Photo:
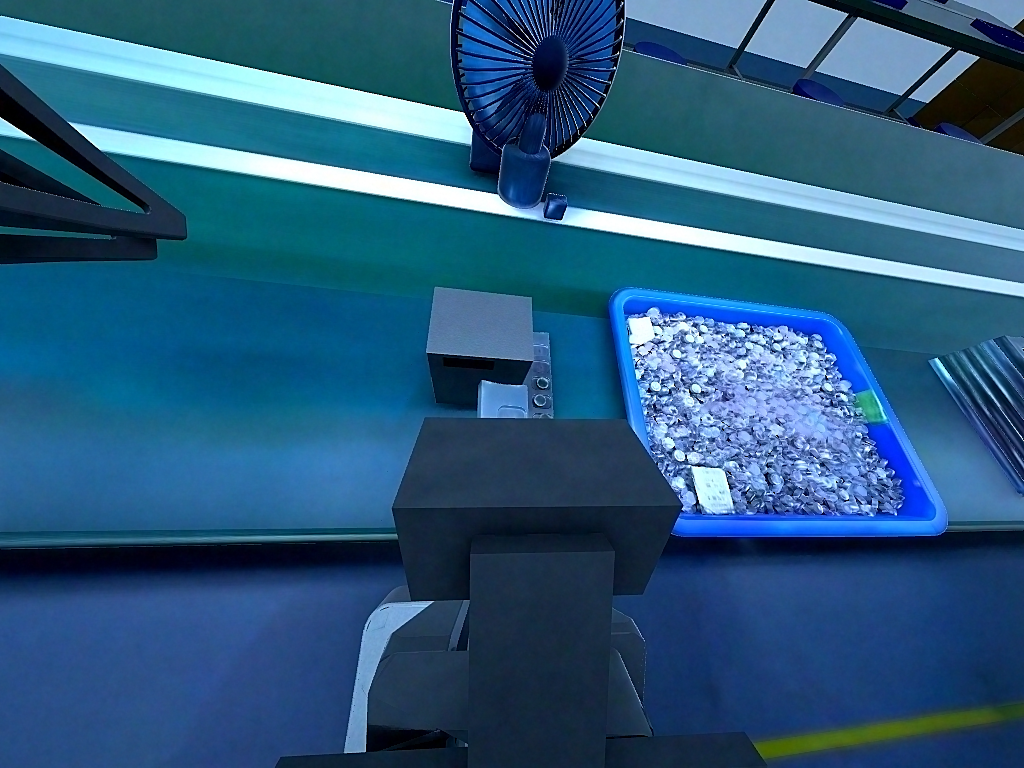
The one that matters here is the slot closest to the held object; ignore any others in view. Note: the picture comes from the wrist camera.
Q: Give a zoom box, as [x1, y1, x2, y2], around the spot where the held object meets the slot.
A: [390, 290, 620, 520]
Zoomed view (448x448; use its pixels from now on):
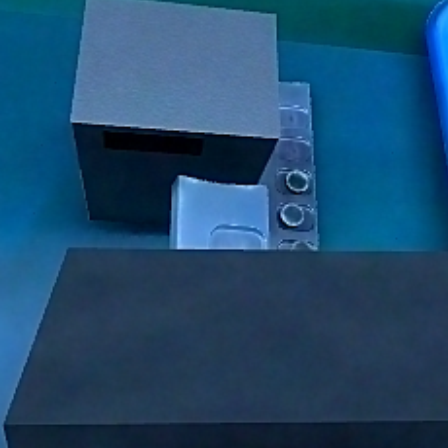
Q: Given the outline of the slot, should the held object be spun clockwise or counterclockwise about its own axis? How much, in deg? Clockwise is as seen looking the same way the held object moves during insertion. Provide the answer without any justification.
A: Counterclockwise, 8.6°
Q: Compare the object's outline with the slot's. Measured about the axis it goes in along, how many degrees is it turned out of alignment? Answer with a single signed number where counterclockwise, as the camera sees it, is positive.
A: -8.6 degrees
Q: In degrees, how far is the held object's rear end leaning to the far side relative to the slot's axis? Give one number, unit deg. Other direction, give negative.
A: 0.8
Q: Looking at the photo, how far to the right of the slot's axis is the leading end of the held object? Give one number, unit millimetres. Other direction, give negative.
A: 25
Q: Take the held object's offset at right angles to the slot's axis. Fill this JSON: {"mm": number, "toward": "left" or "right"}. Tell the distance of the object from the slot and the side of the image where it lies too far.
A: {"mm": 25, "toward": "right"}
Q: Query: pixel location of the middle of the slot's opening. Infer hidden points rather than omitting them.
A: [153, 143]
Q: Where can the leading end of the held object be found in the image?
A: [219, 185]
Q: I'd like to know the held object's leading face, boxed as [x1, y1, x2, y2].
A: [171, 174, 267, 194]
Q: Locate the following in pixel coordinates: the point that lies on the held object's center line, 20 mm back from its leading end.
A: [220, 237]
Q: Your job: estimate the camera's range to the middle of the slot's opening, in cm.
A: 21.9 cm
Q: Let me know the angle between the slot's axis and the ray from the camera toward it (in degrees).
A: 62.3°
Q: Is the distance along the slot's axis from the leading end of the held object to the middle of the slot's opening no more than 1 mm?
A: No
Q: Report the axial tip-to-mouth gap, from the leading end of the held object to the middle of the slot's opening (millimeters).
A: 16 mm
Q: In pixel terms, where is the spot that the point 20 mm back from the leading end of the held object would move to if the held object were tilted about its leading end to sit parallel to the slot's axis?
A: [219, 237]
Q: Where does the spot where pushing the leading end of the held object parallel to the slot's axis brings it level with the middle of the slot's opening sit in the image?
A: [220, 144]
